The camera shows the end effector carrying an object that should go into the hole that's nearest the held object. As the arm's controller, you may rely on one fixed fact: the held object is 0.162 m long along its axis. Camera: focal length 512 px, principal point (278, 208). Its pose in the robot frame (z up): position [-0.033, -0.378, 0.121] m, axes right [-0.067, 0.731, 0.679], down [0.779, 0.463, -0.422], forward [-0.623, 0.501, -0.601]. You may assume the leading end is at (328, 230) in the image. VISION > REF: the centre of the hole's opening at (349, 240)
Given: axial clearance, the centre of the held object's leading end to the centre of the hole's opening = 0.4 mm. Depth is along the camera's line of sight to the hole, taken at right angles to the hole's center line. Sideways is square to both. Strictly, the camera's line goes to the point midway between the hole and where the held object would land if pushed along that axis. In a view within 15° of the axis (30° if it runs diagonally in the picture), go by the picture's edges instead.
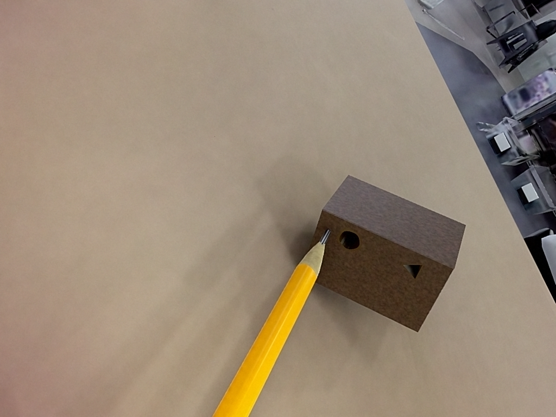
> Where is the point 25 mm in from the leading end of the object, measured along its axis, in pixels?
(306, 272)
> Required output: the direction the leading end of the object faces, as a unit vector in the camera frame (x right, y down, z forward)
[0.36, -0.49, 0.80]
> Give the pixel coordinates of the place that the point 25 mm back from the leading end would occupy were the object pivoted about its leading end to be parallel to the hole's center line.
(301, 269)
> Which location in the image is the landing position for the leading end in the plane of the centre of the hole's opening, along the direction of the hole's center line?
(329, 229)
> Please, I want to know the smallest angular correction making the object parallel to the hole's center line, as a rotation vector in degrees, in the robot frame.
[1, 2, -4]
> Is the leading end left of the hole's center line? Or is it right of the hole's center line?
left
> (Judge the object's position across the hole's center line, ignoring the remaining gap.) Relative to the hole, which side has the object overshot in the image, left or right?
Left
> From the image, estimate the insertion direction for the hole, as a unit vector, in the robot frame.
[-0.87, 0.49, 0.00]
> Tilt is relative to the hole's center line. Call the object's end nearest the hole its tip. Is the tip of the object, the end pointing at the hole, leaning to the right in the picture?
No
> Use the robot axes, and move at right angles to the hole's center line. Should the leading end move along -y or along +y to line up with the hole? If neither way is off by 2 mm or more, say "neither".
+y
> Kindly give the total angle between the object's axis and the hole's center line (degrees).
4
